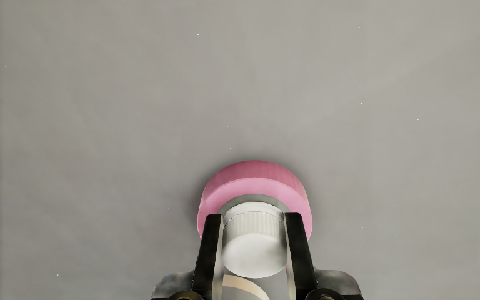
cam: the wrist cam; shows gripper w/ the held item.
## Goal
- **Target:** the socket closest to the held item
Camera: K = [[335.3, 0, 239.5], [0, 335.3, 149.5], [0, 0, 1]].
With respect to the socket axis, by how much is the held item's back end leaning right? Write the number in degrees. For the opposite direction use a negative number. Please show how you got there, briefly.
Leading end at (254, 225)
10 mm back along its center line: (254, 245)
If it were straight, that would be at (254, 242)
The difference has a component of 0.3 px right
At about 2.6 px/mm, that's 0.3 / 2.6 = 0.1 mm
Its back end leans asin(0.1 / 10) = 1° that way, so its leading end points left
Final answer: +1
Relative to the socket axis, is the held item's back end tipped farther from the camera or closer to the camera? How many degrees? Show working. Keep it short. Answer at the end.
If it were straight, the held item would be seen about 40° from end-on
It's seen about 48° from end-on
Its back end leans 48 - 40 = 8° farther from the camera, so its leading end points closer to the camera
Final answer: farther, 8°
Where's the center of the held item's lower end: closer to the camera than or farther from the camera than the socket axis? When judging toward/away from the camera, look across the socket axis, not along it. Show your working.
Leading end at (254, 225), socket at (254, 227)
Gap along the axis ≈ 9.8 mm
Pushed straight in, it lands at (254, 210)
Its miss has a component of 16.5 px closer to the camera
Scale that way ≈ 1.79 px/mm
Offset = 16.5 / 1.79 = 9.2 mm
Final answer: closer
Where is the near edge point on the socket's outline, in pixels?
(254, 200)
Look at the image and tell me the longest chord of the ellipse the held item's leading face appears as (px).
67 px
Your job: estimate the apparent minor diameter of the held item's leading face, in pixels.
46 px
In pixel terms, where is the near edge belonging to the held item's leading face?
(254, 200)
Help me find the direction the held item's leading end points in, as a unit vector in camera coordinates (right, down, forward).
[0.02, -0.57, 0.82]
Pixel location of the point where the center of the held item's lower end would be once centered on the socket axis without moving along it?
(254, 242)
